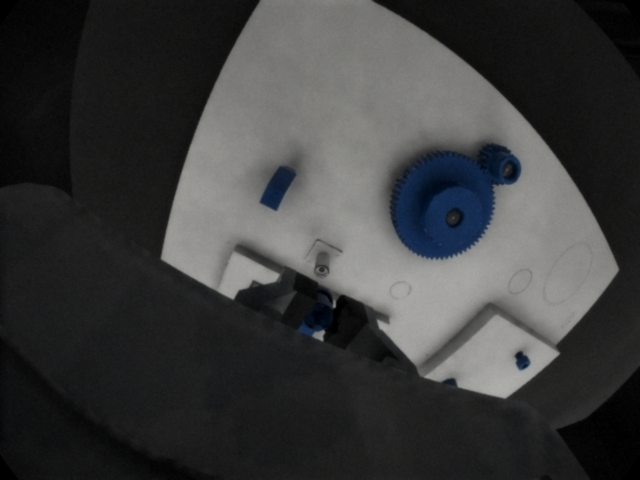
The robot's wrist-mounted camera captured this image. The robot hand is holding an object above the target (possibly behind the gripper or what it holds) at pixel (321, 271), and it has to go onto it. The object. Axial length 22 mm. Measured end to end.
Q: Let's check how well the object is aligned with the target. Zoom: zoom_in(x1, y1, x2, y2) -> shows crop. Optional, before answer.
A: zoom_in(240, 200, 390, 350)
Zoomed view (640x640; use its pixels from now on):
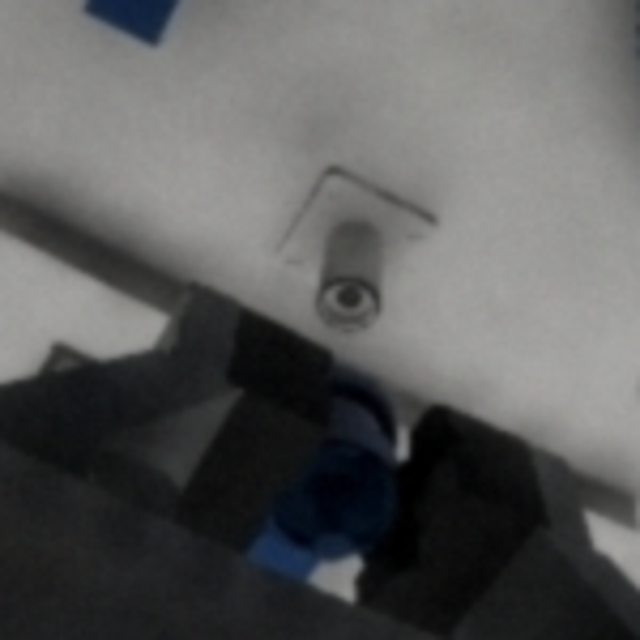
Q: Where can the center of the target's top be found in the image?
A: (348,306)
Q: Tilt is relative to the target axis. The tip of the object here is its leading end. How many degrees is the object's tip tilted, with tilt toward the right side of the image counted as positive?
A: -4°
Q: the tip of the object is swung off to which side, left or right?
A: left
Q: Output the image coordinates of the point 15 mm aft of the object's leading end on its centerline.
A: (329,502)
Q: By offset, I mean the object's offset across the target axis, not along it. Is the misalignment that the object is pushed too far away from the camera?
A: No
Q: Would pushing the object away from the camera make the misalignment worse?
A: No
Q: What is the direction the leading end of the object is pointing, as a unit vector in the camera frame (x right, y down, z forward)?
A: [-0.03, -0.27, 0.96]
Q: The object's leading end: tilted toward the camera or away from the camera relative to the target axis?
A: Away
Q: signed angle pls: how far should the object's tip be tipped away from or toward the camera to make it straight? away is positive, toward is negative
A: -12°
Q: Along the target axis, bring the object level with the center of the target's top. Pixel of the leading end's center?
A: (344,273)
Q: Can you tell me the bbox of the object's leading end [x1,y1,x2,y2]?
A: [256, 364, 395, 484]
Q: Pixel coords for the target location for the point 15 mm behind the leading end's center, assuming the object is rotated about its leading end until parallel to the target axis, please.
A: (314,526)
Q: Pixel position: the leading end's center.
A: (326,426)
